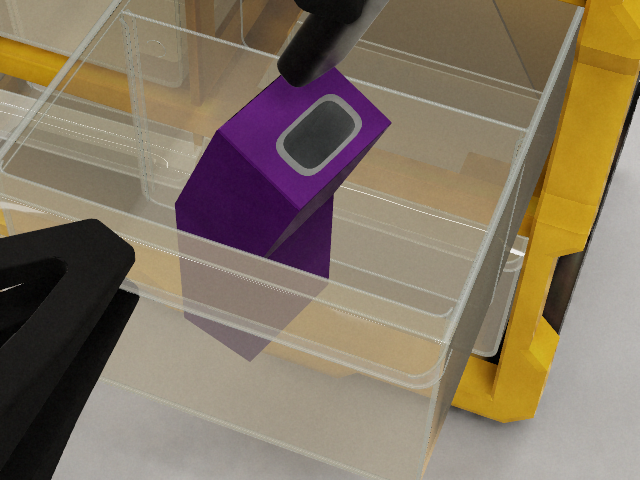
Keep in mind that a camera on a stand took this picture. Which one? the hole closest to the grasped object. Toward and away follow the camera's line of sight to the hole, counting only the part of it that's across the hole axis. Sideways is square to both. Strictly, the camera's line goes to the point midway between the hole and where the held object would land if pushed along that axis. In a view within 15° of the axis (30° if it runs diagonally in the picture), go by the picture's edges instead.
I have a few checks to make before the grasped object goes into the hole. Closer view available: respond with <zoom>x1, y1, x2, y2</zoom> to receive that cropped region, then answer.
<zoom>150, 0, 390, 240</zoom>
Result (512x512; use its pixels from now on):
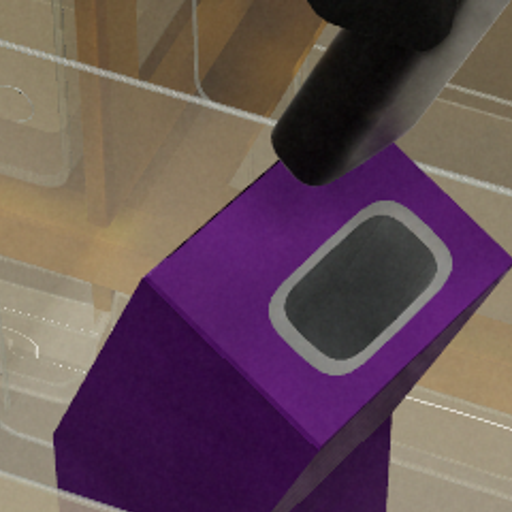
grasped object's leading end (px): (341, 131)
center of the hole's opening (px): (361, 286)
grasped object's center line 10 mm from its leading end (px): (374, 85)
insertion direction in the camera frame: [-0.32, 0.37, 0.87]
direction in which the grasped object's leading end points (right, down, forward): [-0.35, 0.36, 0.87]
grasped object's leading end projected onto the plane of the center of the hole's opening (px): (300, 194)
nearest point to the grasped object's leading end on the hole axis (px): (405, 226)

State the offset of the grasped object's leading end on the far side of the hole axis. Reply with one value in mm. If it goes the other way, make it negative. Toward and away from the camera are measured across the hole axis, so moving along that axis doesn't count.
5

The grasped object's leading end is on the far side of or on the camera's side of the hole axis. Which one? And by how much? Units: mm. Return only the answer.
5 mm to the far side

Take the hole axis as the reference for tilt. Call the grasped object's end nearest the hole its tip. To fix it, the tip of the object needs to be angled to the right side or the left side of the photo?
It needs to be angled to the right side.

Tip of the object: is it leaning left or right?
Left.

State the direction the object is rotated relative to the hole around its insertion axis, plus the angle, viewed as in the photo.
clockwise, 7.4°

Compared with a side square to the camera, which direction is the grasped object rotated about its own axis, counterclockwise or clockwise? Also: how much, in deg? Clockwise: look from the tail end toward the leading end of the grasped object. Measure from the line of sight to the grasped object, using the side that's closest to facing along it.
18.2° clockwise
